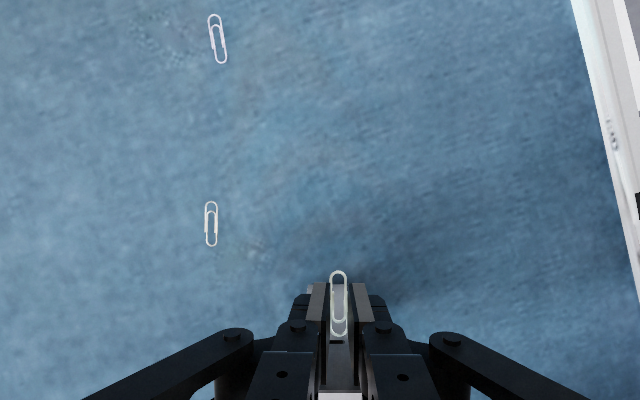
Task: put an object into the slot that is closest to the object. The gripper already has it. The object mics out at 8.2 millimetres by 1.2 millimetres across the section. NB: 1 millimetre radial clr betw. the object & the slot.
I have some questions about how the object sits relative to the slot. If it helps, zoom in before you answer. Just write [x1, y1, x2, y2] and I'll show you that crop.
[290, 250, 390, 350]
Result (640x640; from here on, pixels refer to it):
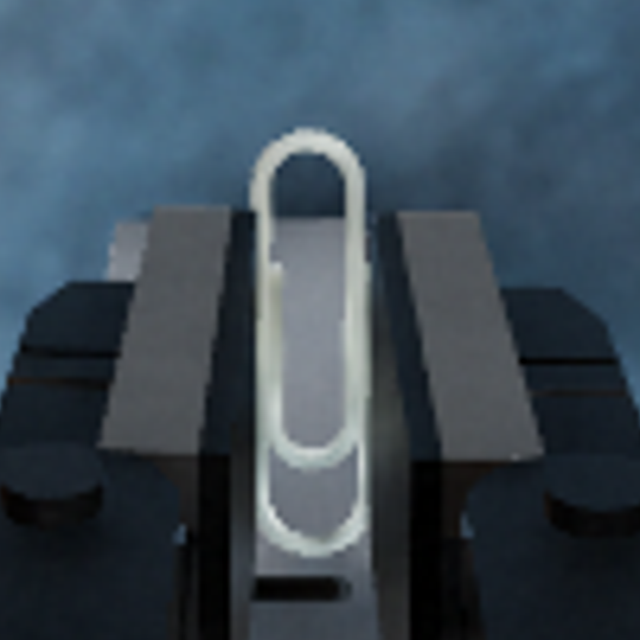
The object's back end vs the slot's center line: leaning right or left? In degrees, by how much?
right, 1 degree
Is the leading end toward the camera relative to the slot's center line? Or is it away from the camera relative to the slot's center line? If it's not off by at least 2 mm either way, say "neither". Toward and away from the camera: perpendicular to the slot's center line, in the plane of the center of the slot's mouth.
neither
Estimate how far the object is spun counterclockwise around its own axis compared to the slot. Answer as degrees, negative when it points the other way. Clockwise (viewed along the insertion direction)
4
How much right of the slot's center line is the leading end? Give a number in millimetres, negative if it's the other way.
3
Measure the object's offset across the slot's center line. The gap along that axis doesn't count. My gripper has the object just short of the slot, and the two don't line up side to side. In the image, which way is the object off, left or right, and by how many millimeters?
Right, 3 mm
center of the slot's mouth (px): [263, 589]
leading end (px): [313, 553]
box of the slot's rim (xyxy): [186, 577, 341, 600]
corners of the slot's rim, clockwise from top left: [186, 578], [339, 577], [341, 600], [186, 600]
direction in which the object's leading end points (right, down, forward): [0.00, 0.99, 0.11]
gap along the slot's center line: 2 mm
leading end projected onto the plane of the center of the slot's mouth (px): [314, 588]
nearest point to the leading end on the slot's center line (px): [262, 554]
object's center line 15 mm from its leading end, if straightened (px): [312, 332]
